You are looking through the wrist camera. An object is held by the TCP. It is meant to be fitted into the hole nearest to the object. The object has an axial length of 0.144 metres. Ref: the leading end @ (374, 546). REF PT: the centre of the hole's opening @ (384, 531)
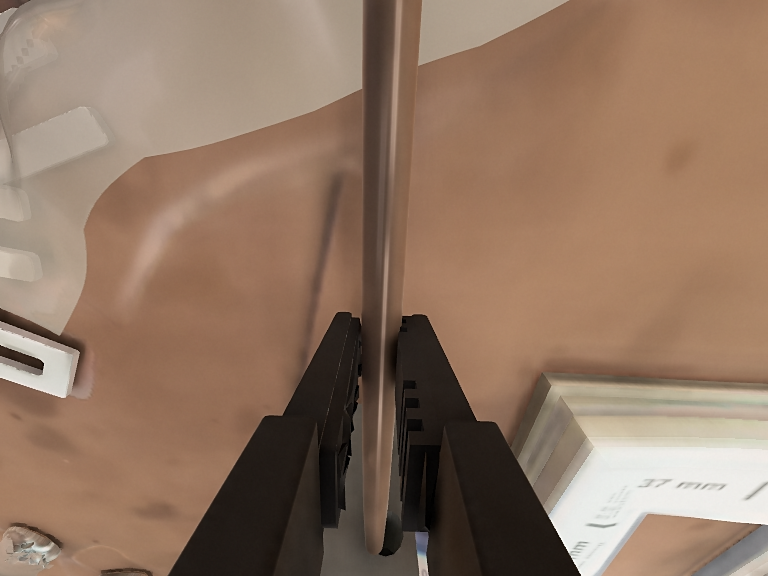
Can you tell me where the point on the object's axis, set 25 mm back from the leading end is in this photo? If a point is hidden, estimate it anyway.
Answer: (375, 492)
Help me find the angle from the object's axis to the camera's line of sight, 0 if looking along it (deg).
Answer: 28°
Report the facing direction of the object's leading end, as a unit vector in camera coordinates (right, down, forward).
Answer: [-0.03, 0.94, 0.34]
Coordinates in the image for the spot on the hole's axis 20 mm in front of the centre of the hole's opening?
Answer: (387, 500)
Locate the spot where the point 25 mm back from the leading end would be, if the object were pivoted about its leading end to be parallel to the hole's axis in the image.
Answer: (376, 506)
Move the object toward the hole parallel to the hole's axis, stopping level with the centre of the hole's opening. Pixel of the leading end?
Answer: (373, 549)
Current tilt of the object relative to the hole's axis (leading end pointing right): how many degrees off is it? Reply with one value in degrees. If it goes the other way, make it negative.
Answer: 2
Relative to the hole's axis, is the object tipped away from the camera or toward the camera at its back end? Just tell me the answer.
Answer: away
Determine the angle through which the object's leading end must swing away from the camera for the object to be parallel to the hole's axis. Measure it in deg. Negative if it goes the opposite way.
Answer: 8
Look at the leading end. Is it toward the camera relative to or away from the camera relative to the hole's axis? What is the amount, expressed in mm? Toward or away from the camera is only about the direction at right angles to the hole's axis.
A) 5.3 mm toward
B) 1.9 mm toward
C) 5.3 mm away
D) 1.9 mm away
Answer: A
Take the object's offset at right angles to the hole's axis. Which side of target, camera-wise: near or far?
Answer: Near.
